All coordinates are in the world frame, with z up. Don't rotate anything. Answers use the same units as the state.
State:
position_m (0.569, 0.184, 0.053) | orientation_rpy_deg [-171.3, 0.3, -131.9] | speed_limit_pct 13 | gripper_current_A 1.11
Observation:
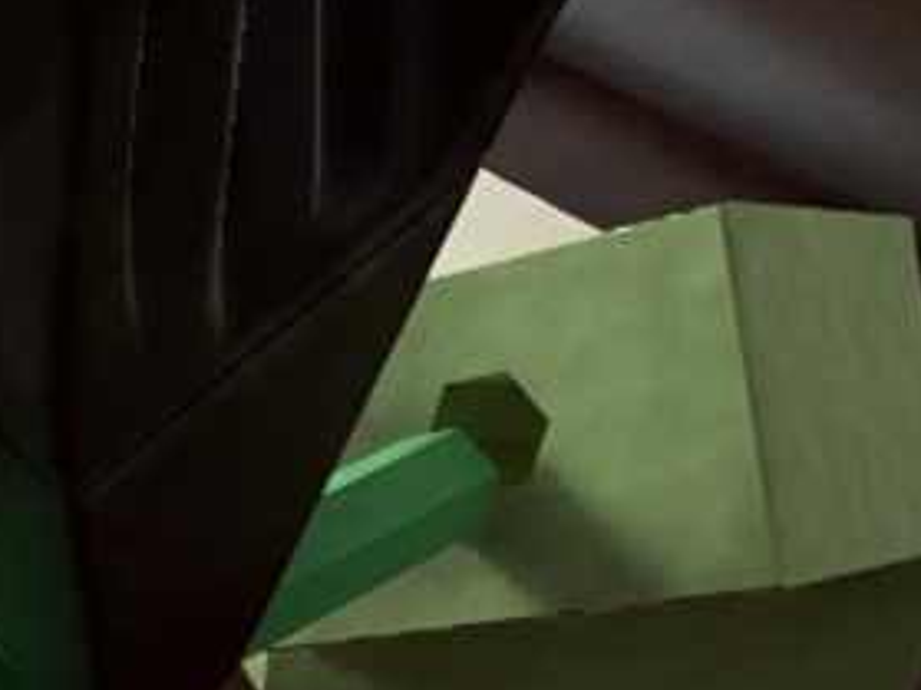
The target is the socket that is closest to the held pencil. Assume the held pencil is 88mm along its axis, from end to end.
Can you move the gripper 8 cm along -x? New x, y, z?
(0.489, 0.184, 0.053)
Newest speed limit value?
13%
